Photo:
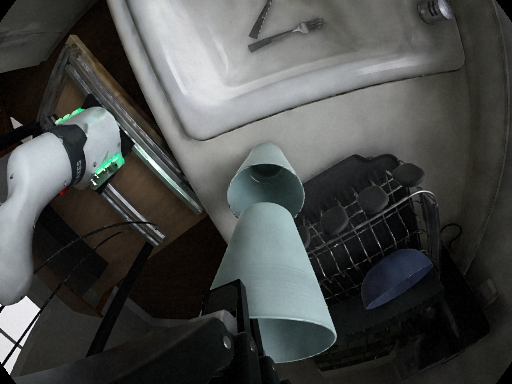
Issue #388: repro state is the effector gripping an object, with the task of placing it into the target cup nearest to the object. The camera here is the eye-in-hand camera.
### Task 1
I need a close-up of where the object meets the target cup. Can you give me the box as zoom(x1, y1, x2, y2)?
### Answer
zoom(140, 110, 400, 370)
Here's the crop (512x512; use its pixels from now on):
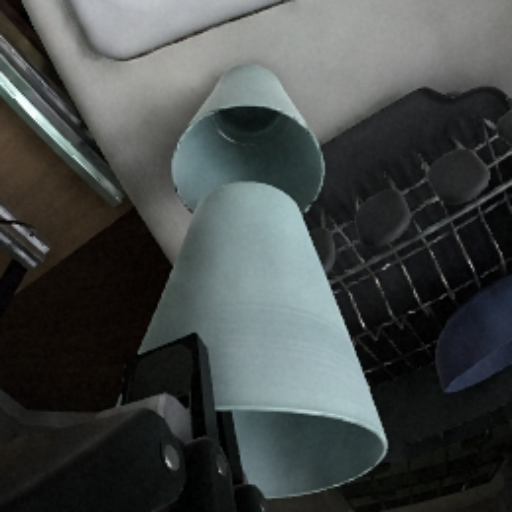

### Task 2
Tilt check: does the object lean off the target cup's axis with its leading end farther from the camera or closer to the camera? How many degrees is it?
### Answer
1° farther

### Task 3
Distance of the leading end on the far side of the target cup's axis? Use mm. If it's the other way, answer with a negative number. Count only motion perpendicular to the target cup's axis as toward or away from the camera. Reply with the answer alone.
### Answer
11

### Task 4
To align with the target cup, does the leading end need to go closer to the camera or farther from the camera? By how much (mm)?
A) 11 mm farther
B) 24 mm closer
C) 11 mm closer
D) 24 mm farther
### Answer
C
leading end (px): (247, 224)
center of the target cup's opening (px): (248, 174)
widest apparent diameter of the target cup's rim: 148 px
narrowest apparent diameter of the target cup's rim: 126 px
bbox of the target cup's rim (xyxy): [174, 106, 321, 232]
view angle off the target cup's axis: 32°
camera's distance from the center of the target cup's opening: 23.8 cm
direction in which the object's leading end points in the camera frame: [0.04, -0.49, 0.87]
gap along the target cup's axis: 31 mm
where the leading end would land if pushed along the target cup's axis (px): (248, 190)
